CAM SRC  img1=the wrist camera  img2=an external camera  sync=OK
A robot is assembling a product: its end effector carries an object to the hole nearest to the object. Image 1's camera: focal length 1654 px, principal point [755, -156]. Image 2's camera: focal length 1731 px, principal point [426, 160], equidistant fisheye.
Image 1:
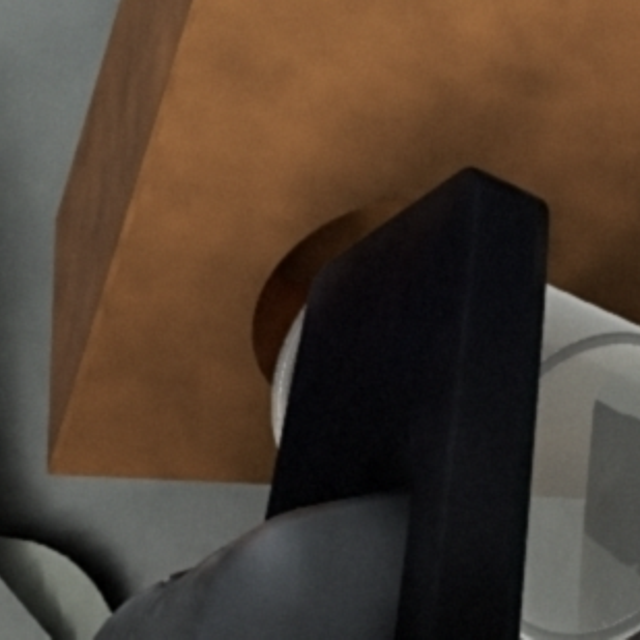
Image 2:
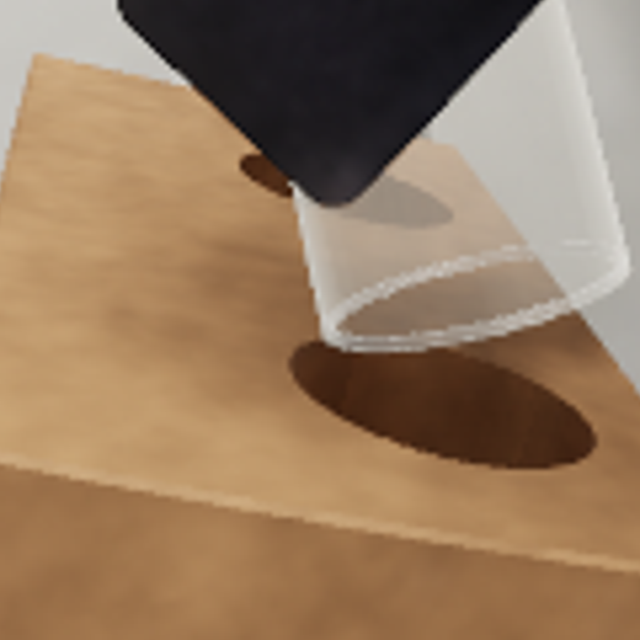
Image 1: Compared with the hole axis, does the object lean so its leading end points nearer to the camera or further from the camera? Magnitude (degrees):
Further, 20 deg
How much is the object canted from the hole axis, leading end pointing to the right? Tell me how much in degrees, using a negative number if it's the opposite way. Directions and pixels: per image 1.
-20
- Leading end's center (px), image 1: [407, 379]
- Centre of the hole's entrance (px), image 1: [393, 314]
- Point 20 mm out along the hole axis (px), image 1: [431, 470]
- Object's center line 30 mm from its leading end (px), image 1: [580, 475]
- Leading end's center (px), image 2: [476, 300]
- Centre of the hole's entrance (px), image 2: [443, 398]
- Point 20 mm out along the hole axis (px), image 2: [512, 155]
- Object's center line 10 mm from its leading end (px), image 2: [448, 174]
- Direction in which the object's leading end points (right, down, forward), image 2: [0.22, 0.96, 0.15]
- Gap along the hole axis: 8.4 mm
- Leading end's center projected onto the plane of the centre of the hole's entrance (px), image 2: [448, 399]
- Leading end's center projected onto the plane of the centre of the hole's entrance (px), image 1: [392, 318]
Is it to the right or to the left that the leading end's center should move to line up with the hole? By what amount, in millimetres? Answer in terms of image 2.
Left, 0.4 mm
